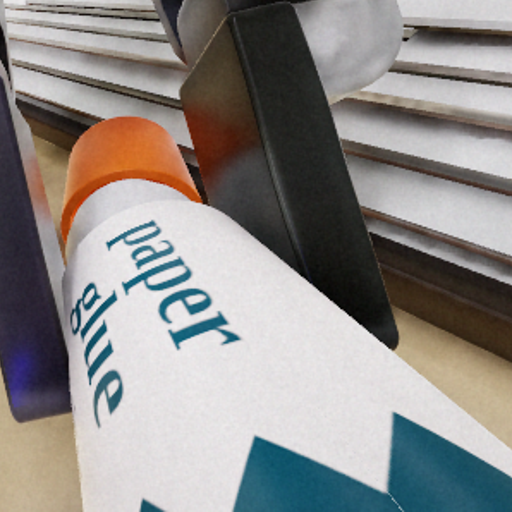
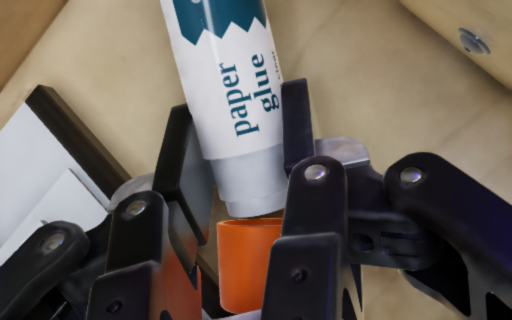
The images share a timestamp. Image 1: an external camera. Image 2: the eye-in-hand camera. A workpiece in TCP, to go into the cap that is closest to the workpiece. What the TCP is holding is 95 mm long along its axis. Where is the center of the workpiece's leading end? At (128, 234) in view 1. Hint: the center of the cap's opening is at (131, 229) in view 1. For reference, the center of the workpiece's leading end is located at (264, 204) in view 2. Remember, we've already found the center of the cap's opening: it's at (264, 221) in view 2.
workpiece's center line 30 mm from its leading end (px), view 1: (196, 364)
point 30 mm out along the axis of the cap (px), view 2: (262, 118)
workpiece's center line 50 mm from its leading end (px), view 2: (218, 27)
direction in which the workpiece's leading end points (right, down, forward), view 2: [0.24, 0.95, 0.17]
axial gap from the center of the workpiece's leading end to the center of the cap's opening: 5.3 mm
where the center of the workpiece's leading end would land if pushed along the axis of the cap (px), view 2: (264, 223)
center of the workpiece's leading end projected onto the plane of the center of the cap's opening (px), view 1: (126, 215)
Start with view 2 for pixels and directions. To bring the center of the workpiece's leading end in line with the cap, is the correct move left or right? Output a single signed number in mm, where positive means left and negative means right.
-0.1
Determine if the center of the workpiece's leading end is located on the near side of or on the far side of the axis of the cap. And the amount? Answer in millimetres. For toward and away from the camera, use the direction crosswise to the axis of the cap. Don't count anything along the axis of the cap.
near side, 3.6 mm
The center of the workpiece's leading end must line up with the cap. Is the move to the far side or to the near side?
far side
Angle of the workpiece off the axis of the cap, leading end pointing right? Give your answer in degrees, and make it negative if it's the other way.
13
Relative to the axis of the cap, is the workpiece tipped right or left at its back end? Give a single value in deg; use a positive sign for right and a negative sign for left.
-13
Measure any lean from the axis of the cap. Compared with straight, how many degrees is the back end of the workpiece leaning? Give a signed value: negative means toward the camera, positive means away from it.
-12°
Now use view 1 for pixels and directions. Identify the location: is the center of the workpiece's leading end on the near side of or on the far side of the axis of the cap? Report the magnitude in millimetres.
near side, 3.6 mm
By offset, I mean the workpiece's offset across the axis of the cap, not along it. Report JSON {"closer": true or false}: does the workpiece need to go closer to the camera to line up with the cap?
{"closer": false}
